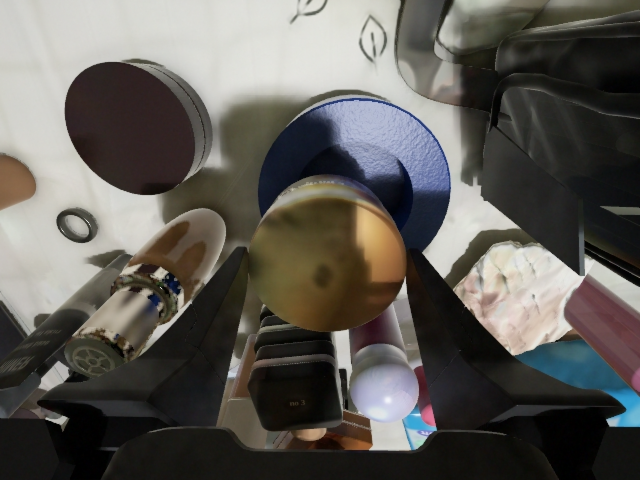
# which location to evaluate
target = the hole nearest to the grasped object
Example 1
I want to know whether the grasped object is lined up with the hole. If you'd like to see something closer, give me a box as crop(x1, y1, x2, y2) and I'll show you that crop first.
crop(150, 70, 470, 390)
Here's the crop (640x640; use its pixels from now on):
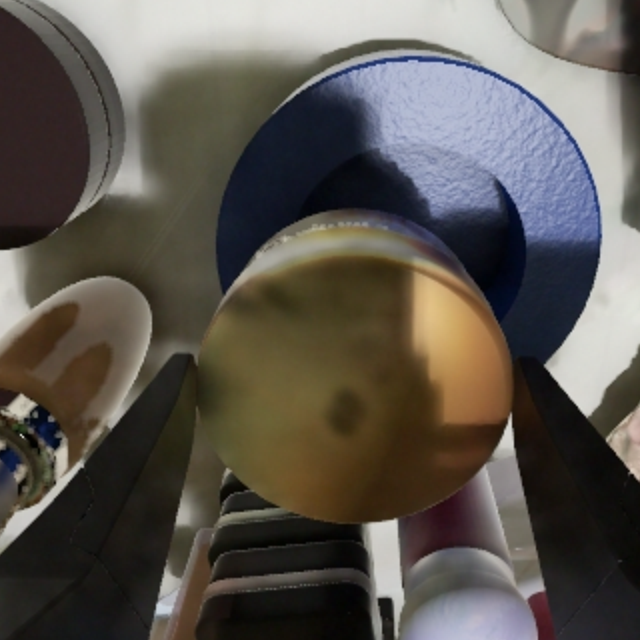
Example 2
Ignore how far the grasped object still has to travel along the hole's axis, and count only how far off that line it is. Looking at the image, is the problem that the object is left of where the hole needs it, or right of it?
It's left of it.
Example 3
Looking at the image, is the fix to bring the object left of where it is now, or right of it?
The fix is to bring it right.
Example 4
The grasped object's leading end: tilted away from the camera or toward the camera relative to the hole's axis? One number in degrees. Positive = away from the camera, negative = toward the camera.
+1.8
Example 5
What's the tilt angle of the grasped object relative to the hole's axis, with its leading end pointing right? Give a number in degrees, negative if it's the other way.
-0.5
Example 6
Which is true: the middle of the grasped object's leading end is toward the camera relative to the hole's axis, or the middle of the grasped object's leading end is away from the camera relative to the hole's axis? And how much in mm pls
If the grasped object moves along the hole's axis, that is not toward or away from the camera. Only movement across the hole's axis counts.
away, 8.5 mm
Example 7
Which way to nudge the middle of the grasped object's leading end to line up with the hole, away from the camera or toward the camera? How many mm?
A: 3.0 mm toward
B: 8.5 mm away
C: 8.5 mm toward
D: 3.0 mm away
C
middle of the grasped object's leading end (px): (354, 330)
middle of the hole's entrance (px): (406, 265)
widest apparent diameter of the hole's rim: 240 px
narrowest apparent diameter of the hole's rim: 223 px
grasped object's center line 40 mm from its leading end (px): (353, 405)
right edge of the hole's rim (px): (526, 255)
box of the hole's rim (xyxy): [287, 143, 526, 367]
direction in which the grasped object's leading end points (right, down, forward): [0.02, -0.43, 0.90]
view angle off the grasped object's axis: 24.5°
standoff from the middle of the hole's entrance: 24.8 mm
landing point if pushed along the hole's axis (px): (354, 294)
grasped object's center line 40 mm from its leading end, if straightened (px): (352, 410)
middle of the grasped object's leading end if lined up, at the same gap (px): (411, 297)
